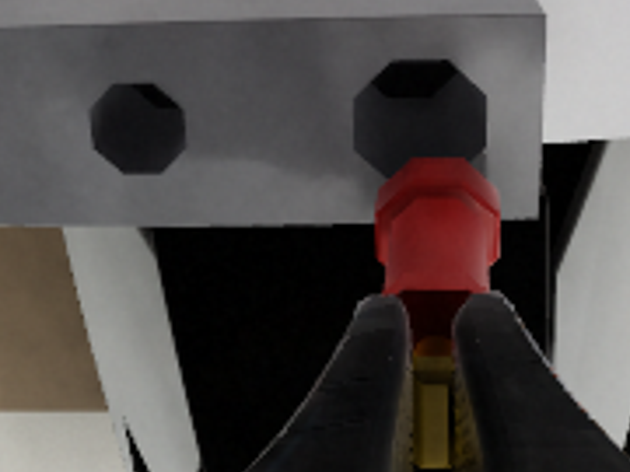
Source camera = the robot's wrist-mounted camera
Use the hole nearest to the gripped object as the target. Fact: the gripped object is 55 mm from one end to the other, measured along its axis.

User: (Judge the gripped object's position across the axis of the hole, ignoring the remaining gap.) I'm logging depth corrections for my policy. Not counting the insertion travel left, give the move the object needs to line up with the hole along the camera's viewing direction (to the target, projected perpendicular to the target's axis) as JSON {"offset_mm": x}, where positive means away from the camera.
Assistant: {"offset_mm": -13.0}

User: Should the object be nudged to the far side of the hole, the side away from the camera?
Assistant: No

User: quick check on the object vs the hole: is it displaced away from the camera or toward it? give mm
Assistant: away from the camera, 13.0 mm

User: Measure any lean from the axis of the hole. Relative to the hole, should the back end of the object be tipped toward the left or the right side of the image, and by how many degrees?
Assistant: Toward the right side, 4 degrees

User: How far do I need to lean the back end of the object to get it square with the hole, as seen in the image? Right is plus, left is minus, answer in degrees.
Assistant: 4°

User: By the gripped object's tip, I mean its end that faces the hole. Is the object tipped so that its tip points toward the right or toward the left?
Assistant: Its tip points toward the right.
